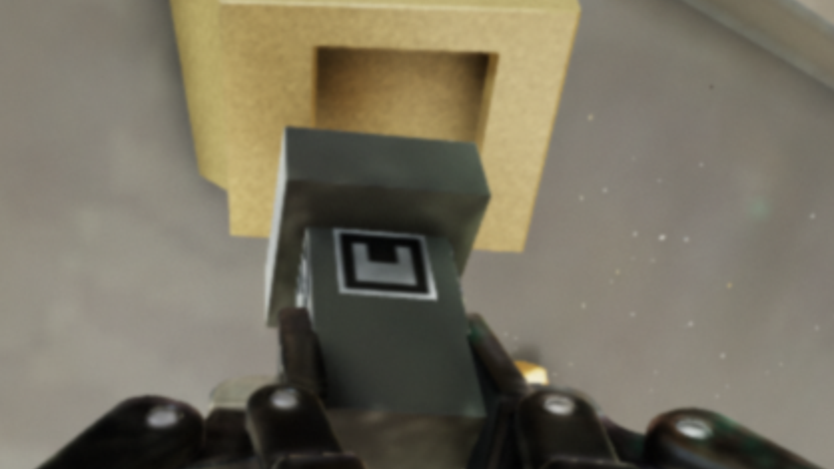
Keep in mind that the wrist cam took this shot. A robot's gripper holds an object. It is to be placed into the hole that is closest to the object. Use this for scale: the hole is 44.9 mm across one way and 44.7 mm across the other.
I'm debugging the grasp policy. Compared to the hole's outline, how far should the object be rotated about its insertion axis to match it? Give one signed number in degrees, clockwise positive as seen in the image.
-7°
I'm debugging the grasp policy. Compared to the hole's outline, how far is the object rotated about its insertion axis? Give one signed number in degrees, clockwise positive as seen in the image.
7°
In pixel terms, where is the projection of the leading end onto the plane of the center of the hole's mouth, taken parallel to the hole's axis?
(368, 139)
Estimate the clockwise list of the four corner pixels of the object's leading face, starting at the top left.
(284, 124), (477, 141), (428, 286), (264, 274)
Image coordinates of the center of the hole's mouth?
(396, 136)
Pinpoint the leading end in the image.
(363, 212)
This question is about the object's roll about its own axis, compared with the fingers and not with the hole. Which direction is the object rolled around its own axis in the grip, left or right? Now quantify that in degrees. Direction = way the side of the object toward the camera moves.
right, 3°
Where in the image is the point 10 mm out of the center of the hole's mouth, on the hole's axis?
(395, 155)
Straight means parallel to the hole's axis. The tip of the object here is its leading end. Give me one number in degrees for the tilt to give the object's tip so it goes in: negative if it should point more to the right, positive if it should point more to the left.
-7°
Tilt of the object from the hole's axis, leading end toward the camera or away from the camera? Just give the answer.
toward
